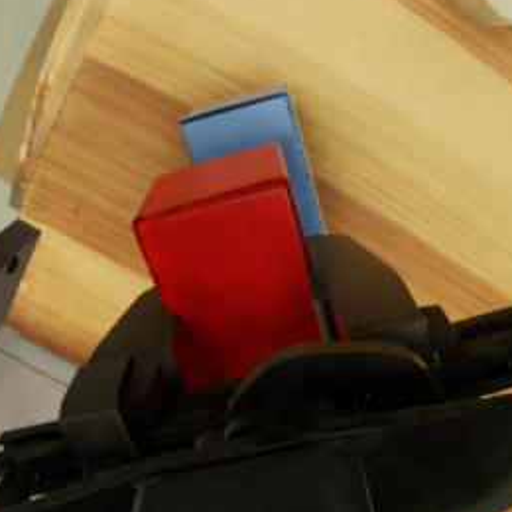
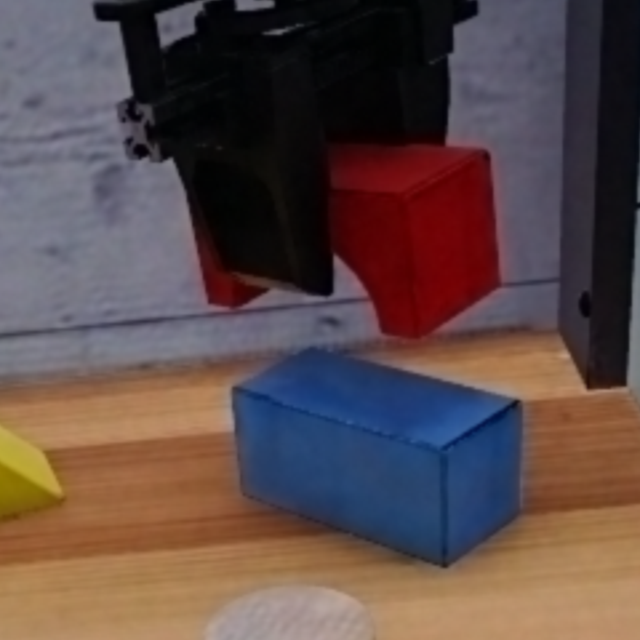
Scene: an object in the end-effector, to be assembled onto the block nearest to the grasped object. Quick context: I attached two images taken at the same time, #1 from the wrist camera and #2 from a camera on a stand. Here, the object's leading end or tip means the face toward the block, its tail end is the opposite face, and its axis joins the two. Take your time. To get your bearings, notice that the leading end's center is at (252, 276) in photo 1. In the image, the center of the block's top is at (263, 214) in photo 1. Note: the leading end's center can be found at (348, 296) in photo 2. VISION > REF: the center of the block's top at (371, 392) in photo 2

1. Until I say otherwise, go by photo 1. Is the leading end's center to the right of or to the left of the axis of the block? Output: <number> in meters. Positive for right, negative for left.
0.000
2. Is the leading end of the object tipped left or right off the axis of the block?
left
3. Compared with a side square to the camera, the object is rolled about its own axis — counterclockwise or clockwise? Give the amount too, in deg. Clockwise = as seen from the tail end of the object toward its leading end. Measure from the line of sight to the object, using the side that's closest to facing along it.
14.3° counterclockwise
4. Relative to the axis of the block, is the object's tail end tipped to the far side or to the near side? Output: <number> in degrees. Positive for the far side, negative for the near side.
+1.2
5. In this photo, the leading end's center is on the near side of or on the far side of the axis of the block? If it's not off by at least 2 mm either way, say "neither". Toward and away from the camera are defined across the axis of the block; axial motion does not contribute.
far side
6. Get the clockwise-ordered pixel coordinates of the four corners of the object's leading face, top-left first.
(152, 177), (278, 140), (336, 360), (231, 386)
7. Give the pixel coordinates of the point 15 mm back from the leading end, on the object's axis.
(253, 306)
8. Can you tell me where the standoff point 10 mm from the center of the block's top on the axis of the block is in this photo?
(261, 227)
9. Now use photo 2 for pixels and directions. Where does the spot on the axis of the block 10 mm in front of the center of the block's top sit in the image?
(369, 349)
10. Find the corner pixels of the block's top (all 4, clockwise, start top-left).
(226, 386), (310, 343), (526, 398), (444, 450)
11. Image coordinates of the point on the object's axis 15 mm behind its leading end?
(339, 229)
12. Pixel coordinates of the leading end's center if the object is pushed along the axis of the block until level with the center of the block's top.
(353, 378)
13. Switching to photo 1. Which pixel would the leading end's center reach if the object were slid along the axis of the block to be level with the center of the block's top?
(257, 246)
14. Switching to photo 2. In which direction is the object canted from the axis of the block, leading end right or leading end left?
right
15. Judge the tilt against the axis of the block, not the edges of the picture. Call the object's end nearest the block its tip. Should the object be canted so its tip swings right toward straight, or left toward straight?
Left
